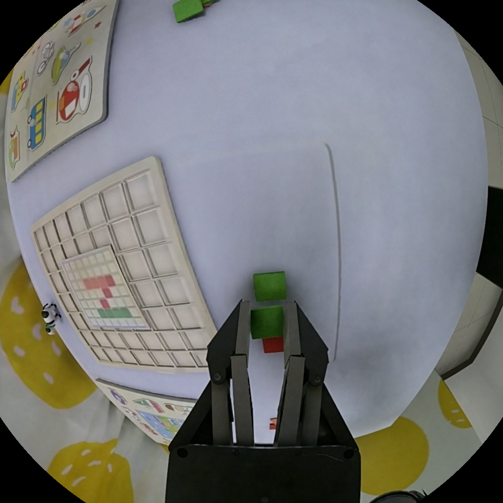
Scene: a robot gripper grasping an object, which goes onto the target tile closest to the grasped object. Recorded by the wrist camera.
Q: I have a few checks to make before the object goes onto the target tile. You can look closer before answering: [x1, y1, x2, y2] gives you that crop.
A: [210, 250, 320, 360]
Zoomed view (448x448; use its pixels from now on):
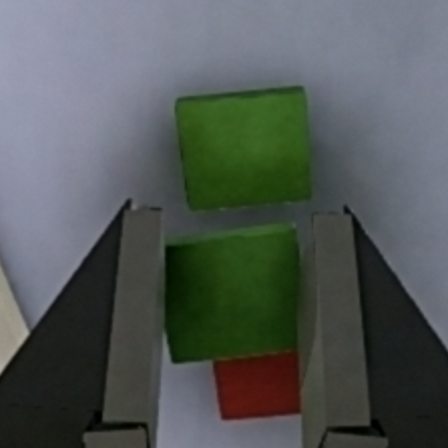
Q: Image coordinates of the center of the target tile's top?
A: x=245, y=154
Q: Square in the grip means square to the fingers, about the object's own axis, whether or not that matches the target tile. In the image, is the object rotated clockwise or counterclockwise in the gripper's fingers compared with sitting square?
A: counterclockwise
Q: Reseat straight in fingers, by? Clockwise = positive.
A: +10°
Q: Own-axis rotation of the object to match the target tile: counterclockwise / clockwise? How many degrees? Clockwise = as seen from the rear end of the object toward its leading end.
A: Clockwise, 3 deg
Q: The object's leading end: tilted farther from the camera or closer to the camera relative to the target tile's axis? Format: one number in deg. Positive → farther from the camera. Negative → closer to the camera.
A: 9
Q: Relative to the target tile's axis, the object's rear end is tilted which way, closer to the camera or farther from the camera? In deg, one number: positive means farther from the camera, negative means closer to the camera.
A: -9
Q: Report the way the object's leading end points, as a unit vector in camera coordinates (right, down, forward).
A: [0.05, -0.20, 0.98]
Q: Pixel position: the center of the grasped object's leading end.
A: x=231, y=292
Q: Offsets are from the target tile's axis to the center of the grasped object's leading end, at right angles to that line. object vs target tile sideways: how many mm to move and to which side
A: 4.1 mm, right
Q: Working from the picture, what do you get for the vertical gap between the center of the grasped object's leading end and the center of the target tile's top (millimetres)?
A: 26.9 mm
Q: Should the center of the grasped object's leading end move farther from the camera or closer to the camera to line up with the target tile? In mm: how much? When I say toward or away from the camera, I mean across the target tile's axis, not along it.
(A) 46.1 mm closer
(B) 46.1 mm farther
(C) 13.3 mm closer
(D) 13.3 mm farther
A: C
